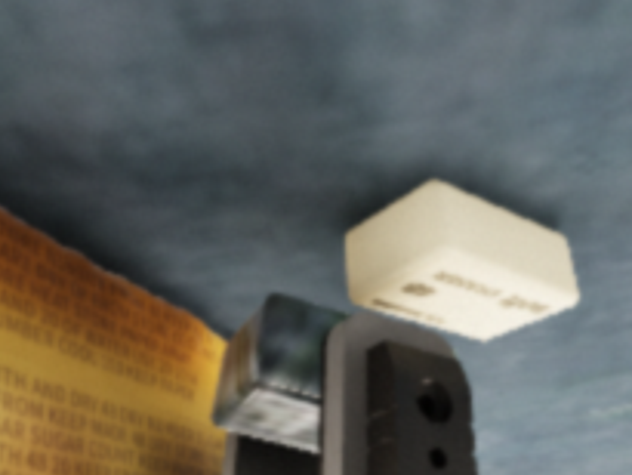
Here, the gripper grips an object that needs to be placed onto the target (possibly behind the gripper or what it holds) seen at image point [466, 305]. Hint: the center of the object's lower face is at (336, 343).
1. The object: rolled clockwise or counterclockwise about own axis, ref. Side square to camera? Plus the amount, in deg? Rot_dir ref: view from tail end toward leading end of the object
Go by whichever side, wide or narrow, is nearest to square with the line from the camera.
22° clockwise
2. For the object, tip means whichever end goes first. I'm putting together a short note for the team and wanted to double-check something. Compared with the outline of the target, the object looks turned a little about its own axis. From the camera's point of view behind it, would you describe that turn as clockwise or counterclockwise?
Counterclockwise
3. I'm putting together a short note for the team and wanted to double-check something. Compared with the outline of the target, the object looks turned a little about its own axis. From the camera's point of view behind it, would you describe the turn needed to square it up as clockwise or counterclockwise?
Clockwise
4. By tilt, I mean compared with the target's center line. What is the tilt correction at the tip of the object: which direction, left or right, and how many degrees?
Left, 8°
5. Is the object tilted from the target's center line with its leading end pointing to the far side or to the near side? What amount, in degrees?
6° to the far side
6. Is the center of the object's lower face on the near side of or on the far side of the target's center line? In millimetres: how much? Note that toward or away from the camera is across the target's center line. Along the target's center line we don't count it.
7.5 mm to the near side
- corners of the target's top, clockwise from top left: (346, 305), (444, 254), (583, 305), (483, 343)
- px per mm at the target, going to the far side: 2.0
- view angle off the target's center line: 68°
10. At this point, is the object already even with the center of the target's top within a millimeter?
no
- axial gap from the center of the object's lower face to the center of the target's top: 8.3 mm
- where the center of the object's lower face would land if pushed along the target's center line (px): (334, 301)
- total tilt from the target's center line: 10°
